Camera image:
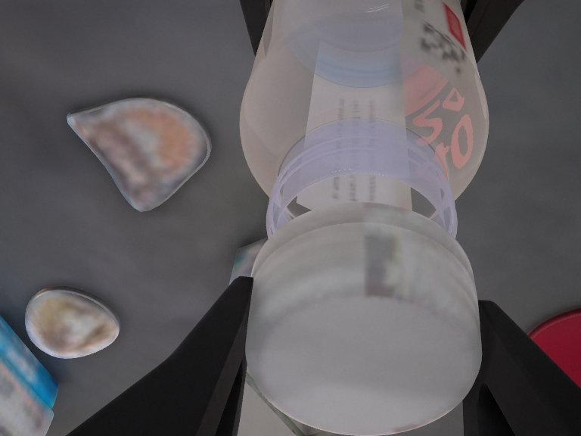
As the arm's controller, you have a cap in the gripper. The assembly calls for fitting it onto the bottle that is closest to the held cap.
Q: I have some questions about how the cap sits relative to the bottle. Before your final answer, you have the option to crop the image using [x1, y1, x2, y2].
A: [200, 80, 550, 430]
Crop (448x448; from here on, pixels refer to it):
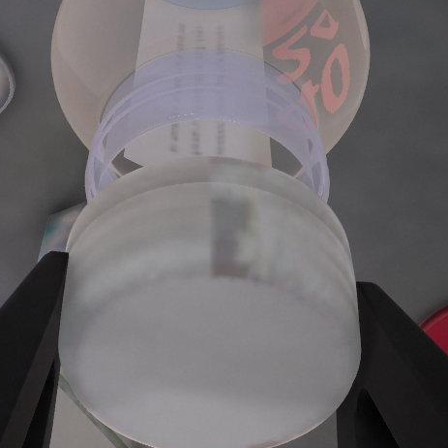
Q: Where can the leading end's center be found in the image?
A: (205, 265)
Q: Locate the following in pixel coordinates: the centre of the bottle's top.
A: (204, 213)
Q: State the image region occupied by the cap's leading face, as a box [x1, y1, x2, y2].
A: [66, 150, 349, 360]
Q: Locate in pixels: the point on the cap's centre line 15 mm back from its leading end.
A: (206, 340)
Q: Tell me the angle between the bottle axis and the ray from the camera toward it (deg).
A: 40
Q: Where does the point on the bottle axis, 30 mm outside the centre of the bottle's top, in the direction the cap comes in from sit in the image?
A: (201, 373)
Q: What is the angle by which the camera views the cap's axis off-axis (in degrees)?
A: 43
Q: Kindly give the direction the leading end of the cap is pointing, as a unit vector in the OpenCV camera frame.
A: [0.07, -0.60, 0.79]
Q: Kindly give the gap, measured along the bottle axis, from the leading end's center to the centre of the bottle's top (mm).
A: 3.0
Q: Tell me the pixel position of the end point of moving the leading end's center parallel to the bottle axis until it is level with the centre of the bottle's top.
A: (206, 251)
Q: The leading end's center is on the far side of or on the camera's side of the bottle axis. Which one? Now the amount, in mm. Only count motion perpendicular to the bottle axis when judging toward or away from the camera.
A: 7.4 mm to the far side
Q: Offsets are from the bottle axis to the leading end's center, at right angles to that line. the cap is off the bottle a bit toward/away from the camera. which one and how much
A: away, 7.4 mm
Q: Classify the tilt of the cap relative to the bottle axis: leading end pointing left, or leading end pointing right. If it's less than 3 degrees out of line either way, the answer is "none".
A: none
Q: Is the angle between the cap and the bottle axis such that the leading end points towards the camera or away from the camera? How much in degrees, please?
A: 0 degrees
